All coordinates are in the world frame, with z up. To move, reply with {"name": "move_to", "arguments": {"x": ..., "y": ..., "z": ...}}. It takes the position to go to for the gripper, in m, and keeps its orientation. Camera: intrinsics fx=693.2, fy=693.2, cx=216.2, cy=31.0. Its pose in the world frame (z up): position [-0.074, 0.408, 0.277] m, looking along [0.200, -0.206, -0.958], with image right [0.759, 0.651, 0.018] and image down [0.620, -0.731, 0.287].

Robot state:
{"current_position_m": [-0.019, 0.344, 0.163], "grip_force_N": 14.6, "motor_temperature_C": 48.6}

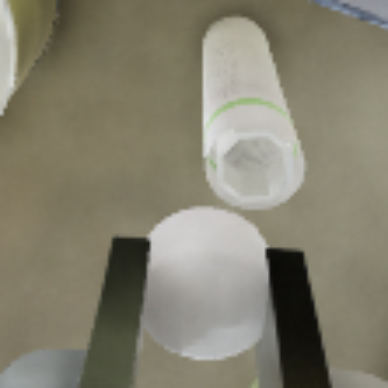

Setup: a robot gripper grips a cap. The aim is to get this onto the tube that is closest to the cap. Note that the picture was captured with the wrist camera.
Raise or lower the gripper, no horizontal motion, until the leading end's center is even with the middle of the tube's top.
{"name": "move_to", "arguments": {"x": -0.019, "y": 0.344, "z": 0.131}}
